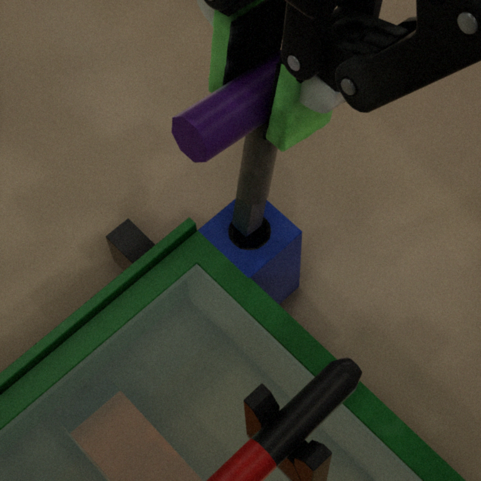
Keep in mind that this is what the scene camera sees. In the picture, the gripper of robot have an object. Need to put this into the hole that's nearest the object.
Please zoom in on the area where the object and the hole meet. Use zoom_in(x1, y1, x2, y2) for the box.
zoom_in(170, 180, 290, 300)
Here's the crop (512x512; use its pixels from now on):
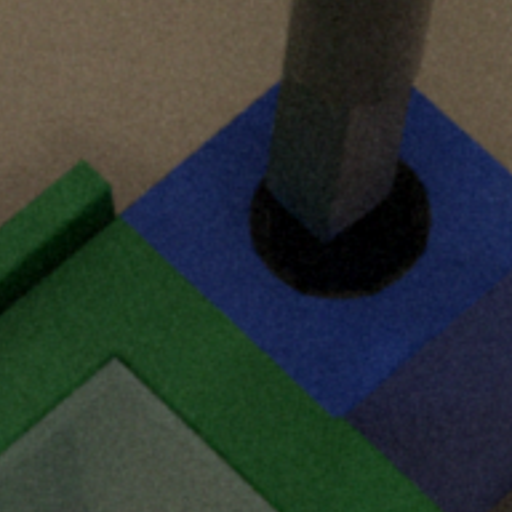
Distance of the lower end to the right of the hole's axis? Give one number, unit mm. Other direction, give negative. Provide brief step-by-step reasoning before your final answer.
Lower end at [324, 204], hole at [340, 218]
Gap along the axis ≈ 4.5 mm
Pushed straight in, it lands at [326, 228]
Its miss has a component of 14.5 px to the left
Scale that way ≈ 11.42 px/mm
Offset = 14.5 / 11.42 = 1.3 mm
Final answer: -1.3
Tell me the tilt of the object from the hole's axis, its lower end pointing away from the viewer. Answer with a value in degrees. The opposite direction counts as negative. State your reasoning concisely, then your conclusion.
If it were straight, the object would be seen about 28° from end-on
It's seen about 36° from end-on
Its back end leans 36 - 28 = 8° away from the viewer, so its lower end points toward the viewer
Final answer: -8
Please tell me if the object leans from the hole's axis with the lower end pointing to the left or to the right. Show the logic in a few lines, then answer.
Lower end at [324, 204]
20 mm back along its center line: [349, 63]
If it were straight, that would be at [318, 90]
The difference has a component of 33.0 px to the right
At about 12.14 px/mm, that's 33.0 / 12.14 = 2.7 mm
Its back end leans asin(2.7 / 20) = 8° that way, so its lower end points to the left
Final answer: left
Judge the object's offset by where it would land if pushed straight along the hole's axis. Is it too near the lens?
Yes
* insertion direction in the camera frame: [0.03, 0.46, 0.89]
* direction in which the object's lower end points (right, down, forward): [-0.10, 0.57, 0.81]
